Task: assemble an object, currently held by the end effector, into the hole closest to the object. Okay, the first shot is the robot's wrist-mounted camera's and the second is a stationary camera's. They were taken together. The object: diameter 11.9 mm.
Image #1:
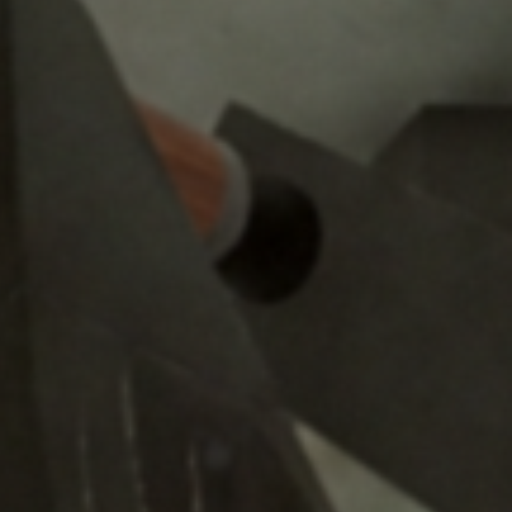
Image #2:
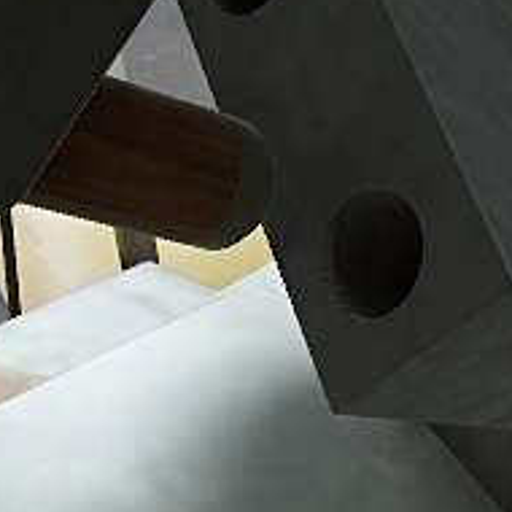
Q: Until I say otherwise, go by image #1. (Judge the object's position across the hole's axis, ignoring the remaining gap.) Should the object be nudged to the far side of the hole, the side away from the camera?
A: Yes
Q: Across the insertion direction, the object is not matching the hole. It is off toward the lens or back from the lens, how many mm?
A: Toward the lens, 4.2 mm.
